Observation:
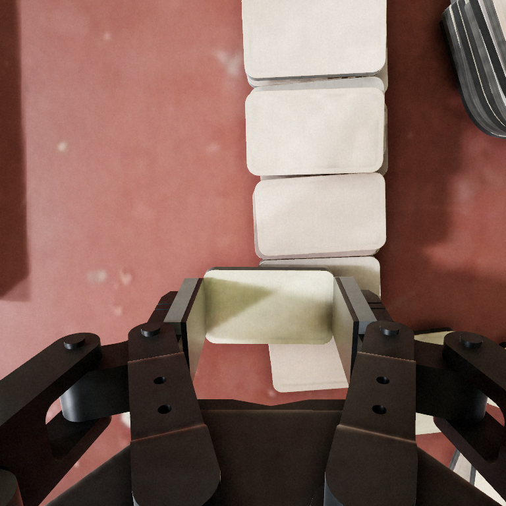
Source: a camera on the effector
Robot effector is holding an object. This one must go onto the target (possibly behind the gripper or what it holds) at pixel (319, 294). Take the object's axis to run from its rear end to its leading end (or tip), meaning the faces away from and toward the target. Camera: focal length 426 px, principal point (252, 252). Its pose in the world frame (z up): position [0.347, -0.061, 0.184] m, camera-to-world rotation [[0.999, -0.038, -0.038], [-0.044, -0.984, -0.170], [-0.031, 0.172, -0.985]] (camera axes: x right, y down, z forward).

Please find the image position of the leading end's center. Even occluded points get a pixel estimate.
(268, 303)
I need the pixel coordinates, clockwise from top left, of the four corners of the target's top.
(256, 260), (380, 255), (380, 327), (259, 331)
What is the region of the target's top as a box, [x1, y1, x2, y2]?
[256, 255, 380, 331]
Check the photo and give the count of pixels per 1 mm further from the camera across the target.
2.4
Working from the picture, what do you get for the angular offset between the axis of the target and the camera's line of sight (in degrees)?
17
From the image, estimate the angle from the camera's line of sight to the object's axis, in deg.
20
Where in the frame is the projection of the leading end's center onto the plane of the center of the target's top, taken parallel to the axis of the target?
(268, 297)
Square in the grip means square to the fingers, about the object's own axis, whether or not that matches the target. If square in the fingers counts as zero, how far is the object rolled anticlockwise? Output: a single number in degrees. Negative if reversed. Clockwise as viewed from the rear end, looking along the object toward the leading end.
-1
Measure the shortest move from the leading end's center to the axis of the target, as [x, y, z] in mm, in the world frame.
[19.9, 0.6, 0.0]
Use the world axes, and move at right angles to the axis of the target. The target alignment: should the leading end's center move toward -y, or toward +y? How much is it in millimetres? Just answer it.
0.6 mm +y
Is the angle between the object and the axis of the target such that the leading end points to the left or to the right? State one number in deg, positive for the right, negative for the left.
+1
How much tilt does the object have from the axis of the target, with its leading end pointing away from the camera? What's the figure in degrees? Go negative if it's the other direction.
-4
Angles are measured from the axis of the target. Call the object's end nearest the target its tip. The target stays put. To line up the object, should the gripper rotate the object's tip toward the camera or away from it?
Rotate the tip 4° away from the camera.
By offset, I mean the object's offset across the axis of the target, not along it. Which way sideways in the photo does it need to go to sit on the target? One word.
right
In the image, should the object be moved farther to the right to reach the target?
Yes
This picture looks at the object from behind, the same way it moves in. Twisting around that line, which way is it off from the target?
Clockwise.
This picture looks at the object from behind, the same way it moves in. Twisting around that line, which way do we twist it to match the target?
Counterclockwise.
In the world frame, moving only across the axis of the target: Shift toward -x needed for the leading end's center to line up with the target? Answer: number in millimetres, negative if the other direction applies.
-19.9
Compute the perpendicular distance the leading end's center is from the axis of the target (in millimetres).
19.9
